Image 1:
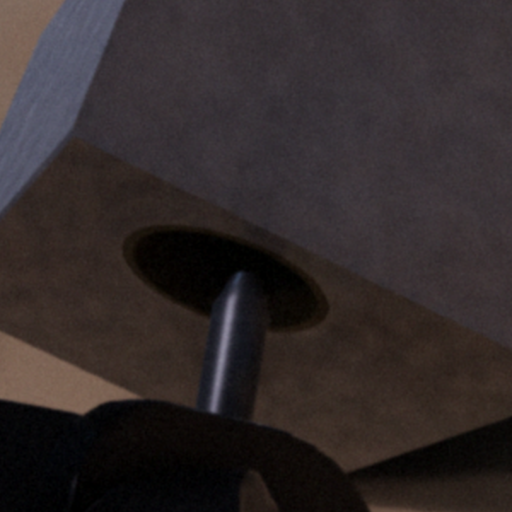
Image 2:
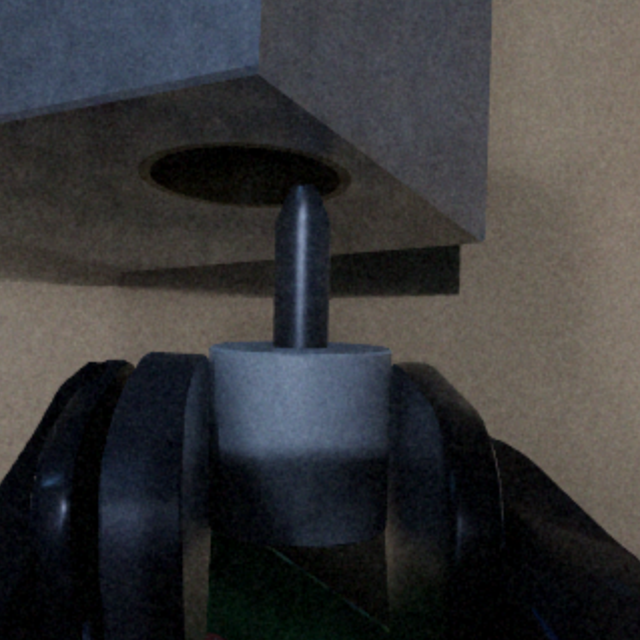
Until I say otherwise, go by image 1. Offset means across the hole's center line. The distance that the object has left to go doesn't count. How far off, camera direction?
7.1 mm too close to the camera.

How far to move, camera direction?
7.1 mm away from the camera.

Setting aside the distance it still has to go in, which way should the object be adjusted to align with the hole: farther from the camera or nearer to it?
Farther

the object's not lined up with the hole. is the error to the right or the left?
to the right

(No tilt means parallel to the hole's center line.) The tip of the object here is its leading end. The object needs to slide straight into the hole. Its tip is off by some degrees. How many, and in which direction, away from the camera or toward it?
7 degrees, toward the camera.

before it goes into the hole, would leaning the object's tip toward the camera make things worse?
yes

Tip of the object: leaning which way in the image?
Left

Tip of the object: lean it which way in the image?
Right
